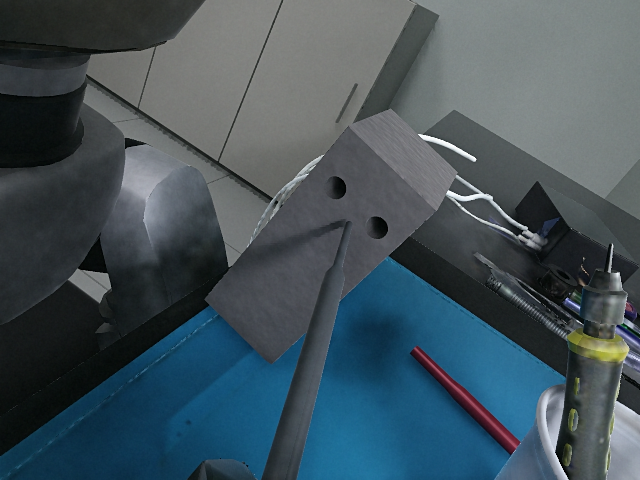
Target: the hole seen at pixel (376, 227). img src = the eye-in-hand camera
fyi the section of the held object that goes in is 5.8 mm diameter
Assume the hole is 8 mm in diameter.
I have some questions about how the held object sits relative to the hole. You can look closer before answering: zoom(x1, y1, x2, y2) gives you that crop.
zoom(290, 170, 420, 300)
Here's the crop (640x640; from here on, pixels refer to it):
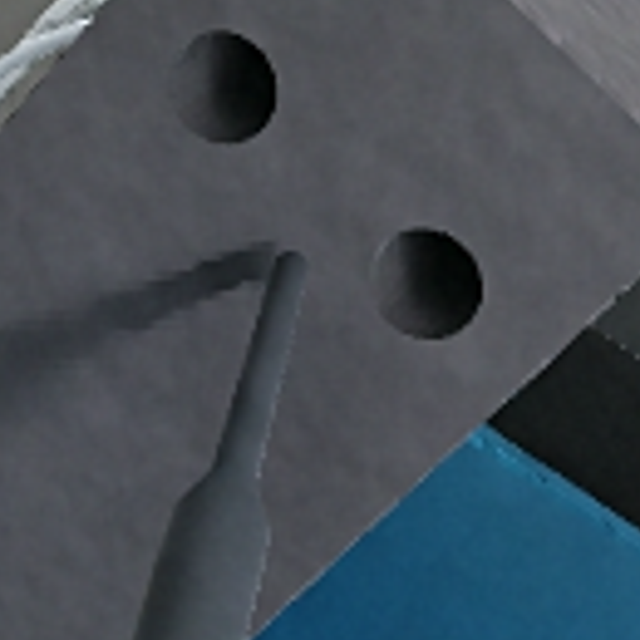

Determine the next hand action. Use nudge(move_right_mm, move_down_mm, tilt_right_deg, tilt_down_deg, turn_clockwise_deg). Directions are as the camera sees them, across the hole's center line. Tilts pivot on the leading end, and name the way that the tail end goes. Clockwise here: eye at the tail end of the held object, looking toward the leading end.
nudge(8.3, 1.5, -11, -8, 0)
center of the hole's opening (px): (425, 284)
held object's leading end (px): (291, 266)
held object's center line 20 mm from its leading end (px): (250, 414)
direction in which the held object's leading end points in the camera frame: [0.17, -0.47, 0.86]
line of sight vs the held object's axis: 27°
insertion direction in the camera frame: [0.36, -0.33, 0.87]
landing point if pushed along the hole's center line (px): (308, 249)
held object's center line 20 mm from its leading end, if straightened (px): (189, 366)
